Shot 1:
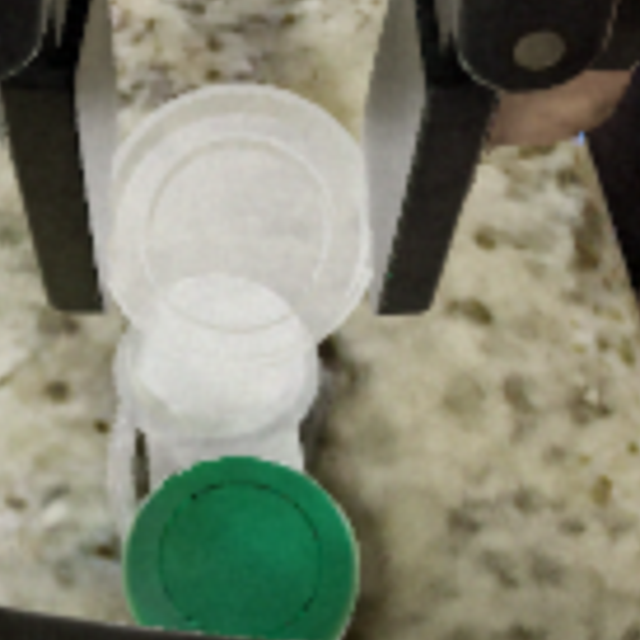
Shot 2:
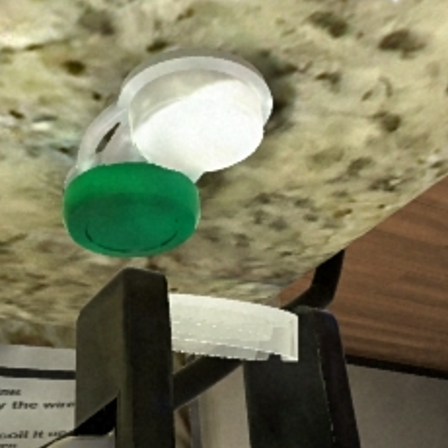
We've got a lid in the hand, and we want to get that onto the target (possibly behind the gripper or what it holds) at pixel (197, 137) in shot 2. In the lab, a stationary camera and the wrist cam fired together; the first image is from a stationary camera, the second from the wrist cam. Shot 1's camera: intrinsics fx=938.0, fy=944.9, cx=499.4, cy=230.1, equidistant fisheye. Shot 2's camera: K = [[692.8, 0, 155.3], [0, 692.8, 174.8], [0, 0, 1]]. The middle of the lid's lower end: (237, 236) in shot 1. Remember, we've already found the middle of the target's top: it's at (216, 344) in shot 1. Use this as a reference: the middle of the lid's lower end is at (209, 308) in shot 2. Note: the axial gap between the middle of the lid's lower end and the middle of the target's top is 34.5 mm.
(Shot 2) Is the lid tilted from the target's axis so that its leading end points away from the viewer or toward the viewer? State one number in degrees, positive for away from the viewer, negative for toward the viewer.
-17
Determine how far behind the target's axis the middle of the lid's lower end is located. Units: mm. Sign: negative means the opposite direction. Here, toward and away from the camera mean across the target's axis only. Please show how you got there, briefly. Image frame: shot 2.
Shot 2: leading end at (209, 308), target at (197, 137)
Shot 1: leading end at (237, 236), target at (216, 344)
Let g be the gap along the axis, d the offset away from shot 2's camera, and s the offset to the right in shot 2
s ≈ -0.9 mm
In shot 2 it looks 30.6 mm out along the axis: 0.79 g + 0.62 d = 30.6
In shot 1 it looks 12.4 mm out along the axis: 0.49 g - 0.72 d + 0.5 s = 12.4
Solving: g = 34.4 mm, d = 5.5 mm
Answer: 5.5
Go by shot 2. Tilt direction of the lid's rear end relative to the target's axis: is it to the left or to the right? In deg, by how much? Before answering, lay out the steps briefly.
Leading end at (209, 308)
10 mm back along its center line: (203, 365)
If it were straight, that would be at (214, 362)
The difference has a component of 11.7 px to the left
At about 5.79 px/mm, that's 11.7 / 5.79 = 2.0 mm
Its rear end leans asin(2.0 / 10) = 12° that way, so its leading end points to the right
Answer: 12 degrees left
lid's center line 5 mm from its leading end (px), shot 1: (238, 224)
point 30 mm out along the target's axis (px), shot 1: (217, 224)
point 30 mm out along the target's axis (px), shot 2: (210, 271)
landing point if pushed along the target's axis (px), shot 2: (194, 154)
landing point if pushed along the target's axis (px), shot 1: (233, 374)
